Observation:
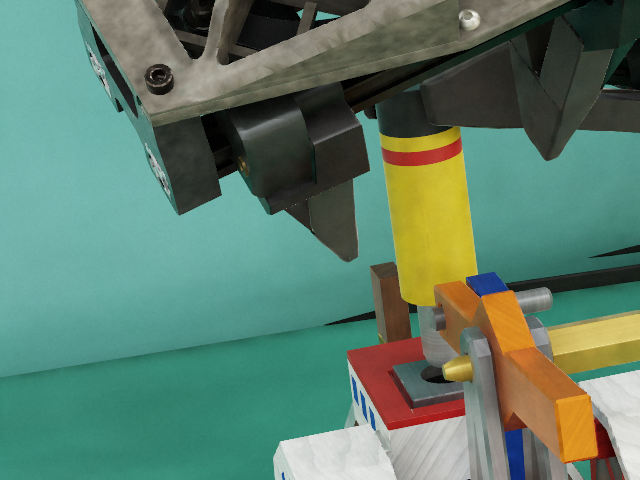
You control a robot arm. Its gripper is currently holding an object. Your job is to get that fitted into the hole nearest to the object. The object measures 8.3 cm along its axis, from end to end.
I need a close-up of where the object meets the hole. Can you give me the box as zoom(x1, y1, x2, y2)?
zoom(350, 200, 600, 450)
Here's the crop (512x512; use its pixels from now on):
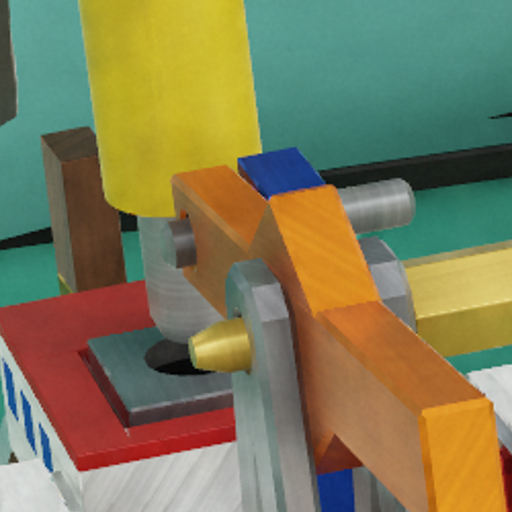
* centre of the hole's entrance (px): (197, 353)

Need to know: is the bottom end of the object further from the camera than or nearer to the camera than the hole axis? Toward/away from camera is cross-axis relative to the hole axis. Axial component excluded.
further

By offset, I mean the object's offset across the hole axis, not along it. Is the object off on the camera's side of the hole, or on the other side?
the other side

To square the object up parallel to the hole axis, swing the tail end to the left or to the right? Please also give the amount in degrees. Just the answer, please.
right, 1°
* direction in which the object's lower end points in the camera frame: [0.14, 0.93, 0.34]
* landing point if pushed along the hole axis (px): (204, 339)

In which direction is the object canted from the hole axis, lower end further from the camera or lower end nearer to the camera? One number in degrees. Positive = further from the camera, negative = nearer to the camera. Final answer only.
0
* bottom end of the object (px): (202, 326)
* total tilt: 1°
